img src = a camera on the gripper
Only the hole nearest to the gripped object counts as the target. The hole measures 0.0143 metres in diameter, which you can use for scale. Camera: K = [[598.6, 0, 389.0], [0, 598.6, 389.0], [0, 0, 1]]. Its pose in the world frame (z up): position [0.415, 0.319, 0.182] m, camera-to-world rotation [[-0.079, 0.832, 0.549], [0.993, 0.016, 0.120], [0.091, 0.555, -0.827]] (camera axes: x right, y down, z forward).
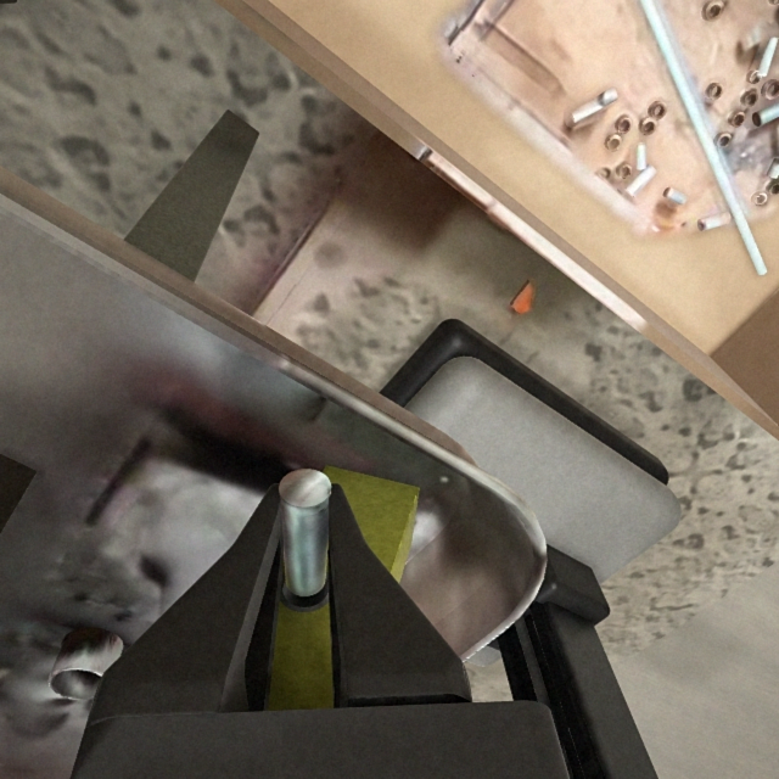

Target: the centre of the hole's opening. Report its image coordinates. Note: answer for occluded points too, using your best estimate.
[305, 587]
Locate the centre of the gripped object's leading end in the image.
[305, 580]
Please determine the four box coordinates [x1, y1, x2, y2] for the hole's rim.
[282, 569, 328, 607]
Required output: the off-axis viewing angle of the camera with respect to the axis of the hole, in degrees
38.1
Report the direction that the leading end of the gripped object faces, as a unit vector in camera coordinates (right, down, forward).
[-0.08, 0.79, 0.60]
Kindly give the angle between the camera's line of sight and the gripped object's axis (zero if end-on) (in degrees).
34.9
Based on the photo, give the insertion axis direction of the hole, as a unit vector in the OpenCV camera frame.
[-0.08, 0.83, 0.55]
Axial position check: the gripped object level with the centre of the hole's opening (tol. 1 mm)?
no
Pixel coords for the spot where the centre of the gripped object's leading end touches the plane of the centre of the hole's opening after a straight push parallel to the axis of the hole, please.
[305, 596]
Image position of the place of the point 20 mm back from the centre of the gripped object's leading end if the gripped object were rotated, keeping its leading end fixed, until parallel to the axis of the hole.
[305, 533]
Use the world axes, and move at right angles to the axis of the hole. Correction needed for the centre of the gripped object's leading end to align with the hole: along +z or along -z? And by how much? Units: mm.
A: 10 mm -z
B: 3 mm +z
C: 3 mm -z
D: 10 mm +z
C
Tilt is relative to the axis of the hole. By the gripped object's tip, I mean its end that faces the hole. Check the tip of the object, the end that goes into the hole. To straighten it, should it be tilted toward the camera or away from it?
Toward the camera
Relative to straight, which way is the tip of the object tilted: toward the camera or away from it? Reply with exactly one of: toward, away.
away
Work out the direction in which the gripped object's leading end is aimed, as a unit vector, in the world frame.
[1.00, 0.00, -0.07]
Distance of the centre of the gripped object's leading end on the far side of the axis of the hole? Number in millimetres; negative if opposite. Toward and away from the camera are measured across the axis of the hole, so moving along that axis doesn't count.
-3
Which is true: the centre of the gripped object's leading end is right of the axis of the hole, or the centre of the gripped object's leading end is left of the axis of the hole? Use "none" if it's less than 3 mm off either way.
none
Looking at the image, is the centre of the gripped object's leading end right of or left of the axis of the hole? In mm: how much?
0 mm
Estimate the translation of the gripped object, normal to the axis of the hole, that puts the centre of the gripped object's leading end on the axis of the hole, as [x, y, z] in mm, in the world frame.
[0.0, 0.0, -3.3]
